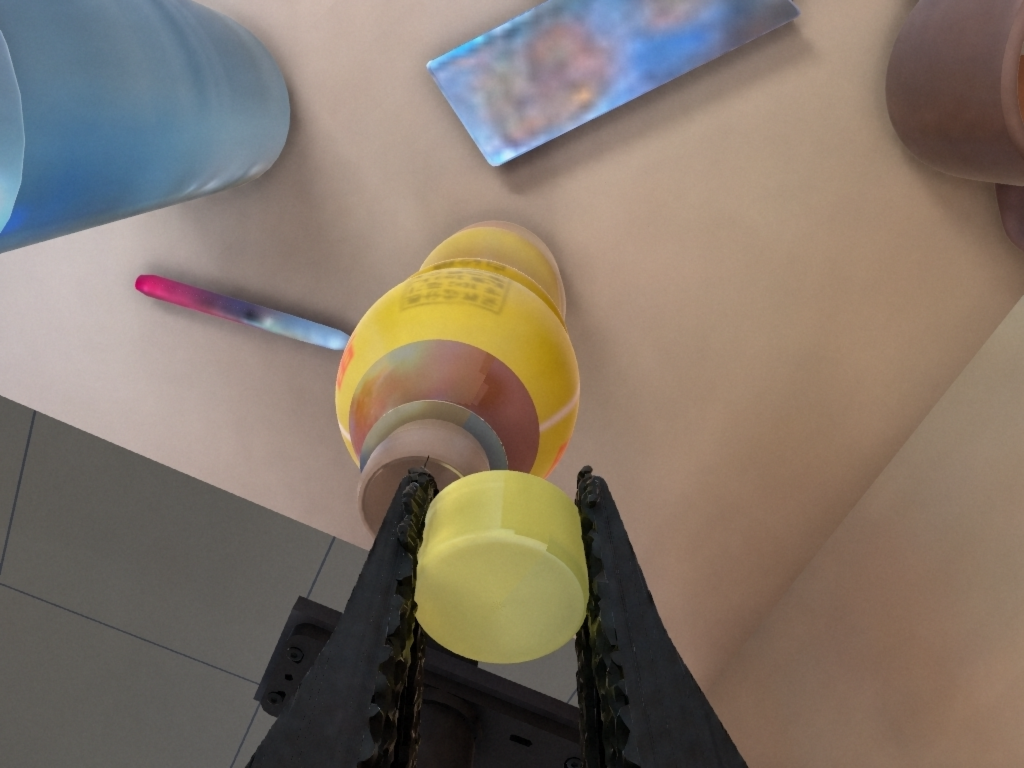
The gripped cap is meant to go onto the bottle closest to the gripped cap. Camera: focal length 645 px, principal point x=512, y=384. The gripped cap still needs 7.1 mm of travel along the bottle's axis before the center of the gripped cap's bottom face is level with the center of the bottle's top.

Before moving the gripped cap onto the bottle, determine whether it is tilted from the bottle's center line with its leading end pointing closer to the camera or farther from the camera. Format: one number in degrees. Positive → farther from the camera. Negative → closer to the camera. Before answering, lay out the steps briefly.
If it were straight, the gripped cap would be seen about 34° from end-on
It's seen about 41° from end-on
Its rear end leans 41 - 34 = 7° farther from the camera, so its leading end points closer to the camera
Final answer: -7

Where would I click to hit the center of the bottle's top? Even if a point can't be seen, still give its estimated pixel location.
x=420, y=509

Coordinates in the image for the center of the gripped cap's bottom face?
x=503, y=536

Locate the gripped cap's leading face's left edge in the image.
x=422, y=521

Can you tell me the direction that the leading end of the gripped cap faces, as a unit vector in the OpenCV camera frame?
[0.04, -0.46, 0.89]

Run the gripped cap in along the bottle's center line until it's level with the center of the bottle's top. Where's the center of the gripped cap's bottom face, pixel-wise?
x=506, y=515
